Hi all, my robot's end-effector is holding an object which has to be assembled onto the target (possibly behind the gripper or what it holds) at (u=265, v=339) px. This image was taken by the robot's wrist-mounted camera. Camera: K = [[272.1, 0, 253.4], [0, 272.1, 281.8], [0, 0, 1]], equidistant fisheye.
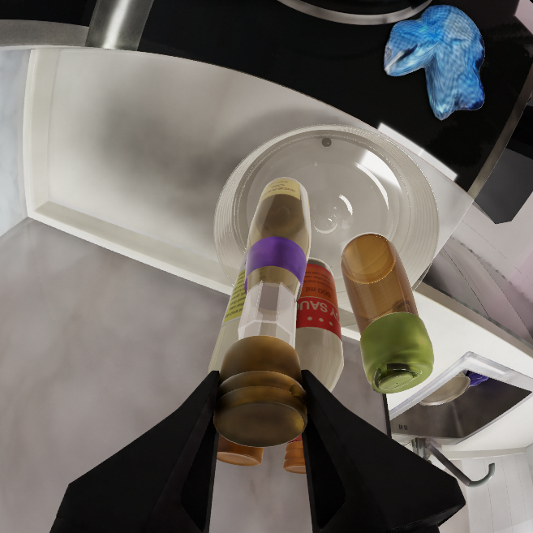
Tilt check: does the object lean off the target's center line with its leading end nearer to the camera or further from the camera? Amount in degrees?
11° further

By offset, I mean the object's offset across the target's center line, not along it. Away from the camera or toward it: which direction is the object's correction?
Away from the camera.

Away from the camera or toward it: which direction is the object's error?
Toward the camera.

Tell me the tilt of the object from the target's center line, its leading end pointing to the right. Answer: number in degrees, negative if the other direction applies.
-6

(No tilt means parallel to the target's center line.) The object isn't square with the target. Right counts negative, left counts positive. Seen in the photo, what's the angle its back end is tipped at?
-6°
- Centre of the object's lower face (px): [260, 364]
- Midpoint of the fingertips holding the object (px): [260, 381]
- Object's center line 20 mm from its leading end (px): [260, 399]
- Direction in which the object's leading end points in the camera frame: [0.02, -0.46, 0.89]
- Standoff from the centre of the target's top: 17.3 mm
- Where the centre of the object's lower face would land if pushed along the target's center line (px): [265, 335]
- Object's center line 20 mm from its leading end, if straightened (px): [254, 404]
